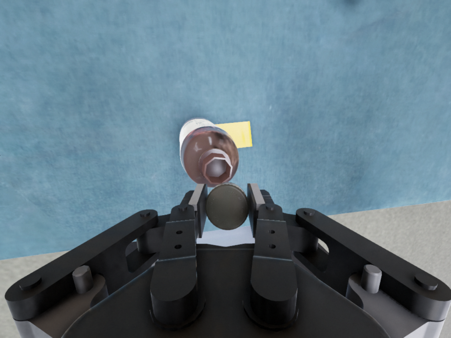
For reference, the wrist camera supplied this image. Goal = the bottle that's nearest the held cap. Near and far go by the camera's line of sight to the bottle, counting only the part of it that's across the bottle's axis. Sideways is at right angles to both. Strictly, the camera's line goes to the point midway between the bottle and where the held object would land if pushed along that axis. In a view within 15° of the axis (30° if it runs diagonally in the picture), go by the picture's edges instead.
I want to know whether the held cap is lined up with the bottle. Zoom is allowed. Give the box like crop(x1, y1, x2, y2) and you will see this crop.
crop(170, 150, 270, 250)
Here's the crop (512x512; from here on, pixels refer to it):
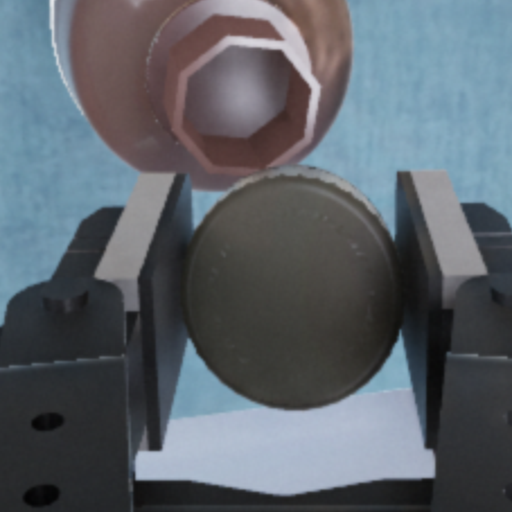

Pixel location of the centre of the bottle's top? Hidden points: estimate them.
(247, 108)

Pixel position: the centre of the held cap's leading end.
(295, 270)

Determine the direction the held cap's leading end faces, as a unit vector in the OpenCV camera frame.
[0.03, 0.01, 1.00]

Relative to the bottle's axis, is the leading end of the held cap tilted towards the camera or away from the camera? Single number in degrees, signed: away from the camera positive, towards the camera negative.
+22

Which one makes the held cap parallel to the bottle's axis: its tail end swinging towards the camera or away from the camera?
away

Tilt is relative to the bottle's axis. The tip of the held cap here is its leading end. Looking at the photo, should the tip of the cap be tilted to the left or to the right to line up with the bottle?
To the left.

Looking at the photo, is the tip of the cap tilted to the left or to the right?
To the right.

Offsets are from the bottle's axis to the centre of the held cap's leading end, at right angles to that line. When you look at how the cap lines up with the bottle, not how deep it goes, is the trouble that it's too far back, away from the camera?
Yes

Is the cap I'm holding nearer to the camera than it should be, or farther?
It's farther than it should be.
